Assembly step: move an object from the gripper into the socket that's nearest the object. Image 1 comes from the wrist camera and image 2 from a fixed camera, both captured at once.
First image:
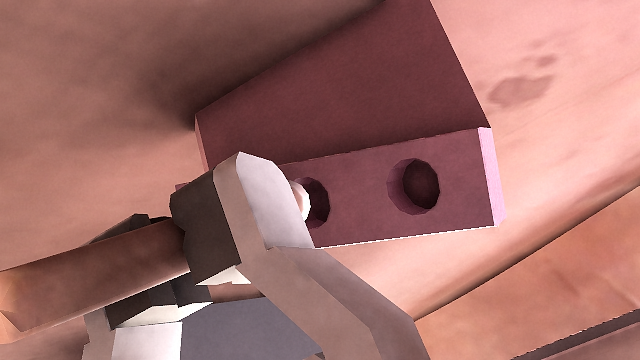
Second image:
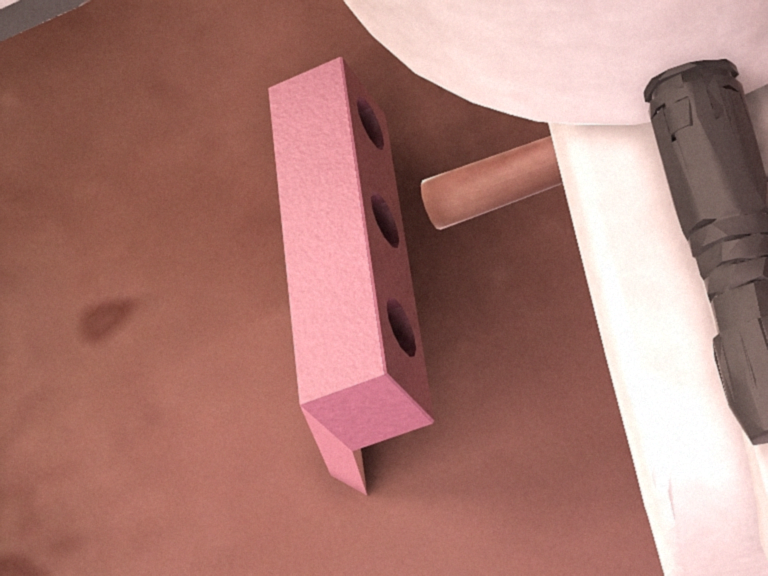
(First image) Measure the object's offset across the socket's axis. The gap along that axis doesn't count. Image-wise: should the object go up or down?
Down
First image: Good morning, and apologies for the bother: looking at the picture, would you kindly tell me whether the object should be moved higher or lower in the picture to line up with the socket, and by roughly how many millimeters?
Lower, by 0.9 mm
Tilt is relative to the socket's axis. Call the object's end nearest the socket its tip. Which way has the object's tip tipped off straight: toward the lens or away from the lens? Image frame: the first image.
Away from the lens, by 3°.
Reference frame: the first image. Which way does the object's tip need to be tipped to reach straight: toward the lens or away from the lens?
Toward the lens, by 3°.
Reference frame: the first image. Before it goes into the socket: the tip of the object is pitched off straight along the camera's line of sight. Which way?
Away from the lens
